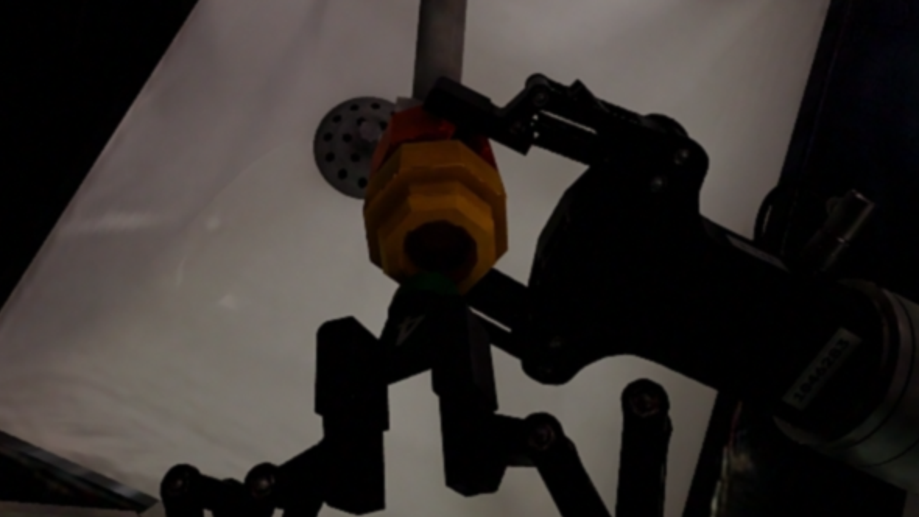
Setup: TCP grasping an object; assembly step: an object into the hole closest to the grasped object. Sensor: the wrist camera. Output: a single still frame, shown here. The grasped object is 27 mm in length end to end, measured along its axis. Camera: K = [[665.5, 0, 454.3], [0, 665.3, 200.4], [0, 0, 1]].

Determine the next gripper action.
Tilt the object's tail end 8.6° right and 6.7° farther from the camera, pivoting on its leading end. Shift the object 0.0022 m right and 0.0097 m closer to the camera. Then guide it straight in.

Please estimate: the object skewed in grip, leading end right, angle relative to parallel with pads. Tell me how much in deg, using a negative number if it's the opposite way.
-0.1

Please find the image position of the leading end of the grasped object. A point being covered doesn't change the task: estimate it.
(429, 298)

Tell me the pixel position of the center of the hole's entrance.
(437, 255)

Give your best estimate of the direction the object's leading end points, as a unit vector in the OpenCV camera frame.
[0.11, -0.33, 0.94]

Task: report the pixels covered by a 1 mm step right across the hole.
4.2

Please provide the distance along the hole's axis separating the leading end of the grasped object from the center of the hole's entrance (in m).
0.0038

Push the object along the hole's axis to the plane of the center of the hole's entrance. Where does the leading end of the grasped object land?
(429, 289)

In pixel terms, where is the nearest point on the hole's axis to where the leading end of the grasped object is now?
(438, 263)
